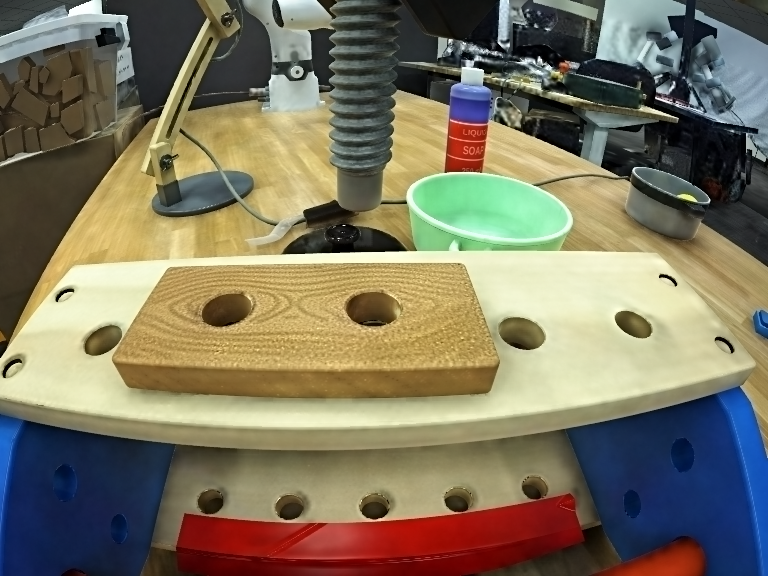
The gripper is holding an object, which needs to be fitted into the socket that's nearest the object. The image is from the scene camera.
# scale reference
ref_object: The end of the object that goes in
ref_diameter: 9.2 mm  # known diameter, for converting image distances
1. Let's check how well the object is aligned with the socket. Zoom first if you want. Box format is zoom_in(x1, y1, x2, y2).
zoom_in(150, 0, 540, 390)
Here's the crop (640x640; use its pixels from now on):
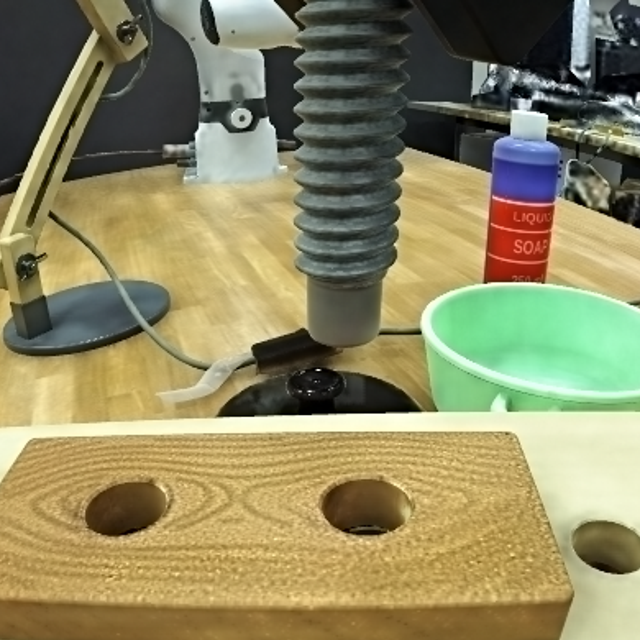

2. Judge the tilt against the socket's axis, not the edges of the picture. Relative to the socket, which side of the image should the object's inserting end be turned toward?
Right

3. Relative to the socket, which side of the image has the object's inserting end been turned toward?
Left

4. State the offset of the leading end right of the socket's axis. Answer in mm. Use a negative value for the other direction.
-2.9

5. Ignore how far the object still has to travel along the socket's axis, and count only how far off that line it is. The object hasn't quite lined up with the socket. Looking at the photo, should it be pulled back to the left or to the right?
It should be pulled back to the right.

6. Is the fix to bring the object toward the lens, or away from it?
Away from the lens, 4.0 mm.

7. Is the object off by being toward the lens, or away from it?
Toward the lens, 4.0 mm.

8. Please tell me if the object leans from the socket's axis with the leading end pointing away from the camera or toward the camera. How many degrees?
Away, 5°

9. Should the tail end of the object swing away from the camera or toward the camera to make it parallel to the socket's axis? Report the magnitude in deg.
Away, 5°

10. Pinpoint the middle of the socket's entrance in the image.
(366, 503)

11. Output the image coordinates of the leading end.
(343, 332)

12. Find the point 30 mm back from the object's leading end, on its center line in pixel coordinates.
(352, 69)

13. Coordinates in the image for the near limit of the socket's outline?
(367, 533)

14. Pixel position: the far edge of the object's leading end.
(344, 315)

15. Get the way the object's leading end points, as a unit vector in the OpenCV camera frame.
[-0.05, 0.76, 0.65]

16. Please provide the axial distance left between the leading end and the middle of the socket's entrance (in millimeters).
28.6 mm

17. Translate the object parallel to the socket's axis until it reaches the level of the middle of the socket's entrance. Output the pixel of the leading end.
(346, 521)

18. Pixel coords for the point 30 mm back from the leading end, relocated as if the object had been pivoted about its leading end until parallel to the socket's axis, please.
(342, 68)

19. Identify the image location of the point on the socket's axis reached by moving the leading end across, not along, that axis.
(367, 319)
